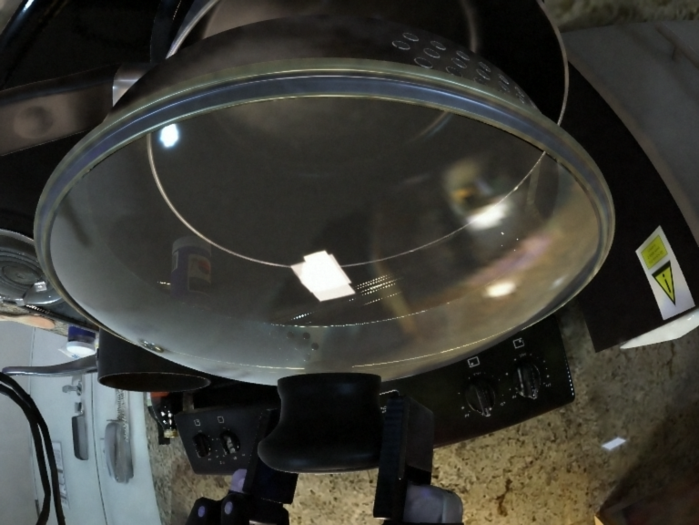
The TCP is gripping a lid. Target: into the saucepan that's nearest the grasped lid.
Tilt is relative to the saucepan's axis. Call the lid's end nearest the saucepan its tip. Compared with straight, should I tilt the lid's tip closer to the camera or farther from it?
Closer to the camera.
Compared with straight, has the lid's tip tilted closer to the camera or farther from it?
Farther from the camera.
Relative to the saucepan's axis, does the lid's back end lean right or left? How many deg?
Left, 9°
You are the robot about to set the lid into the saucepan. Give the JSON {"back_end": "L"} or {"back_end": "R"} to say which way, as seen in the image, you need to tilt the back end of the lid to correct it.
{"back_end": "R"}
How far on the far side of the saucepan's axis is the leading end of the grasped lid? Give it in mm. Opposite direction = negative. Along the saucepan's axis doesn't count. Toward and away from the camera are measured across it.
4
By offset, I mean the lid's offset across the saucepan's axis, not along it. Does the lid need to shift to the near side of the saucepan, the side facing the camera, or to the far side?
near
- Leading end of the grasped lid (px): [324, 255]
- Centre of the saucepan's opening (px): [380, 161]
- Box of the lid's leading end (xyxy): [87, 17, 560, 325]
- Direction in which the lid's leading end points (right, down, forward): [-0.06, -0.88, 0.47]
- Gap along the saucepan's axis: 38 mm
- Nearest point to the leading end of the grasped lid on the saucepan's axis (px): [404, 228]
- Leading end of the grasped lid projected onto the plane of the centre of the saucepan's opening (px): [311, 187]
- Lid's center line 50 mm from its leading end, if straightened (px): [349, 373]
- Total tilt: 9°
